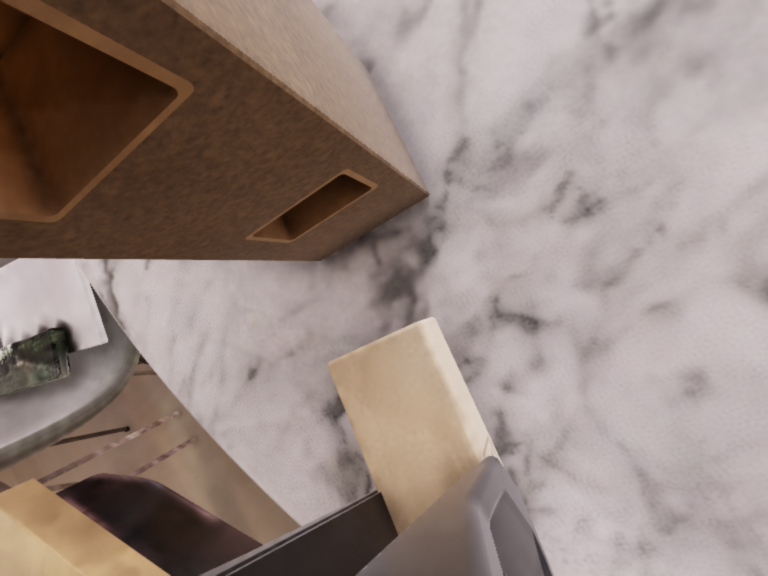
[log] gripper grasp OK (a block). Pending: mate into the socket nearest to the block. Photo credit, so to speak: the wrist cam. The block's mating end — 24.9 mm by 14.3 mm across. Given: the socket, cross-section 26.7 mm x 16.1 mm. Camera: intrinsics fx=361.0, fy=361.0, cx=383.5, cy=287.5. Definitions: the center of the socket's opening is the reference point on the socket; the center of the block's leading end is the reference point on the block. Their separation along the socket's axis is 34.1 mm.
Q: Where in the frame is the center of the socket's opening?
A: [313, 211]
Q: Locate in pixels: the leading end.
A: [381, 339]
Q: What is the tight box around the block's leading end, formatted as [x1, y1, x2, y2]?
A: [324, 315, 434, 363]
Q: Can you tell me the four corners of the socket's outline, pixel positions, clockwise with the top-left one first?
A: [250, 236], [342, 173], [372, 188], [292, 240]
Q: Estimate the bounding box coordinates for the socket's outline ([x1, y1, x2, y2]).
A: [250, 173, 372, 240]
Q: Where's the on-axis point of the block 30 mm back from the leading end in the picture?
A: [435, 462]
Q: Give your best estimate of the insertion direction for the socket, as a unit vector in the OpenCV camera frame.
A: [-0.43, -0.90, 0.10]
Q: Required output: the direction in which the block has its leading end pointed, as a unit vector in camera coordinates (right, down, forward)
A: [-0.40, -0.90, 0.16]
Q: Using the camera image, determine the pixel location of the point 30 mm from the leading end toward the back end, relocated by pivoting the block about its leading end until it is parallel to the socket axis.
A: [437, 458]
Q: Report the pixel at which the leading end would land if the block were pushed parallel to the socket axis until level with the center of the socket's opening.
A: [322, 213]
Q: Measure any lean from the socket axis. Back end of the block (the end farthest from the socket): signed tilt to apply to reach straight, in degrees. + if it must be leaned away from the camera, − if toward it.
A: 3°
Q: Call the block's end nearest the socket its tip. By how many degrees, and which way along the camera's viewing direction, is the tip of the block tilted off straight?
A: 3° away from the camera
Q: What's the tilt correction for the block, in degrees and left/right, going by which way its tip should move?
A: 2° left
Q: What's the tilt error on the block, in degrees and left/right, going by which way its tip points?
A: 2° right
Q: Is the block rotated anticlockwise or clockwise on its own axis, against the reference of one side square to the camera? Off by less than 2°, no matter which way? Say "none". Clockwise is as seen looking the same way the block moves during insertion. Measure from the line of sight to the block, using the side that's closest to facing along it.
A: Anticlockwise
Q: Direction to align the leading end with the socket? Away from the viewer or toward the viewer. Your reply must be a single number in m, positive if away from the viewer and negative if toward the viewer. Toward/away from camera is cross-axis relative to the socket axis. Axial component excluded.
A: -0.003
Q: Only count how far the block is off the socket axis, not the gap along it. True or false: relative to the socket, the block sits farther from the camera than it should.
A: True
